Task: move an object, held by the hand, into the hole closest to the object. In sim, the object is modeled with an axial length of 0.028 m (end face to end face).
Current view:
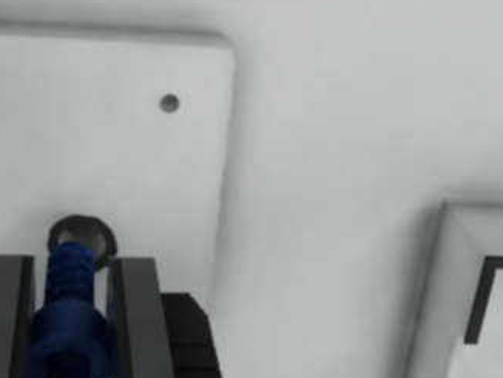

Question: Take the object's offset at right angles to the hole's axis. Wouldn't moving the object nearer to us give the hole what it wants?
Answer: No

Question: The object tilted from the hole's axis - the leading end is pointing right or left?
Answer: Left

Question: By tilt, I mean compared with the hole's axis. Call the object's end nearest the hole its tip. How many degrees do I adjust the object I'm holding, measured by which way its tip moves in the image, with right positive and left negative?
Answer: 4°

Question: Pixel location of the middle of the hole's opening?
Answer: (81, 245)

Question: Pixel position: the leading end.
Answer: (70, 259)

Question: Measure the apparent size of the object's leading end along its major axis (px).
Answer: 47

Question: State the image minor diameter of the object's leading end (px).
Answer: 40

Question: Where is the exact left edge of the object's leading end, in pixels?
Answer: (47, 257)

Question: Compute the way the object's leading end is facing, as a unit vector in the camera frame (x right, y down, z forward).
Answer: [-0.02, -0.38, 0.93]

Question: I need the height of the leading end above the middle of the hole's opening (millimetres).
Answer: 8

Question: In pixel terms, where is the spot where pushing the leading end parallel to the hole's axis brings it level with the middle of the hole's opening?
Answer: (73, 237)

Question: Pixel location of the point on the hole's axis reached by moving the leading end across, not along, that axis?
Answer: (79, 267)

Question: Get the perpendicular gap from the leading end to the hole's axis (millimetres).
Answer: 2
